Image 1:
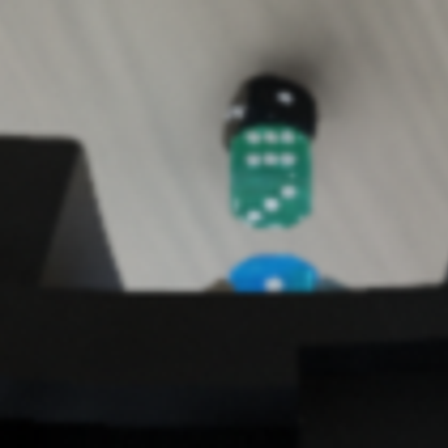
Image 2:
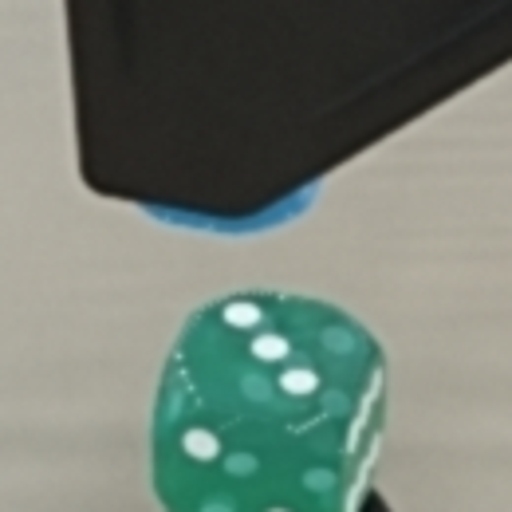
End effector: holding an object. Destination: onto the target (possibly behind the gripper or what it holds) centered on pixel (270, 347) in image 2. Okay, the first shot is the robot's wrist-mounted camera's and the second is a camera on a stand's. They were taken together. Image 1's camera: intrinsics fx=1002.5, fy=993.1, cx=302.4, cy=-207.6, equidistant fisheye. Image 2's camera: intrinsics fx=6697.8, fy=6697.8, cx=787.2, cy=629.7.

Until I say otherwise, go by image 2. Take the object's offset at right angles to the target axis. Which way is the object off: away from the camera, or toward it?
away
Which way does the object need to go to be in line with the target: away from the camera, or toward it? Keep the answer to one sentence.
It needs to go toward the camera.
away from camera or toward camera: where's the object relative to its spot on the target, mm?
away from camera, 1 mm
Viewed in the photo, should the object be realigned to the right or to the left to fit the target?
Right
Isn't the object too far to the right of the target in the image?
No
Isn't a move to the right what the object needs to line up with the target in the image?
Yes
